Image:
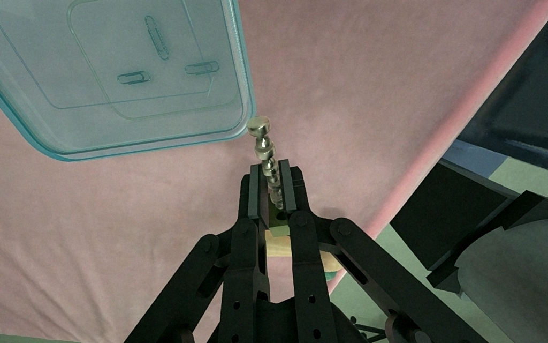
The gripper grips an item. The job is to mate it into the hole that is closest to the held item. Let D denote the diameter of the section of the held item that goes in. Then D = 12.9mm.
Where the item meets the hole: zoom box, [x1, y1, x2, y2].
[230, 150, 330, 250]
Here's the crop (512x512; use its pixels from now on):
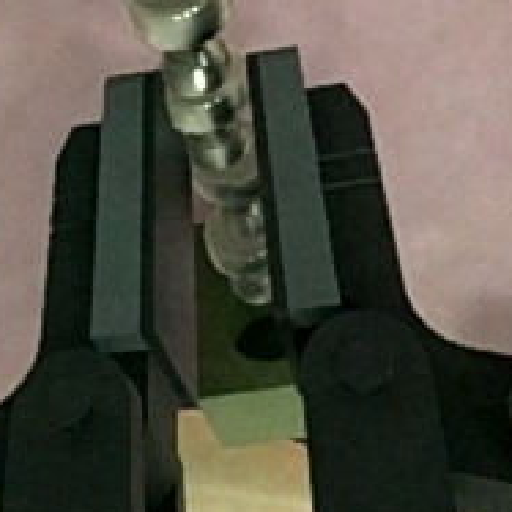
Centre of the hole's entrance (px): x=266, y=315
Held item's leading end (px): x=261, y=284
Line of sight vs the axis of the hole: 18.8°
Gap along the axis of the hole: 5.2 mm
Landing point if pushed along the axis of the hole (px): x=263, y=294
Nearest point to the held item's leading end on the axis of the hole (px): x=264, y=305
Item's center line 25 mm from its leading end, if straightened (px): x=247, y=223
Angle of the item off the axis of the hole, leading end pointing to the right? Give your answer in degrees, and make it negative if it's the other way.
1.9
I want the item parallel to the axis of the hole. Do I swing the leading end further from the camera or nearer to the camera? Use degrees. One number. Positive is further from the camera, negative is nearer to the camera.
13.5
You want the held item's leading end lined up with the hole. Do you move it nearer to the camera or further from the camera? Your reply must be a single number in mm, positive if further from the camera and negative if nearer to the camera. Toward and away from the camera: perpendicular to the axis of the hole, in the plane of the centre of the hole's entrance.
-3.6
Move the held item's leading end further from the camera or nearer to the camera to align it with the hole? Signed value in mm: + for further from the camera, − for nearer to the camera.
-3.6
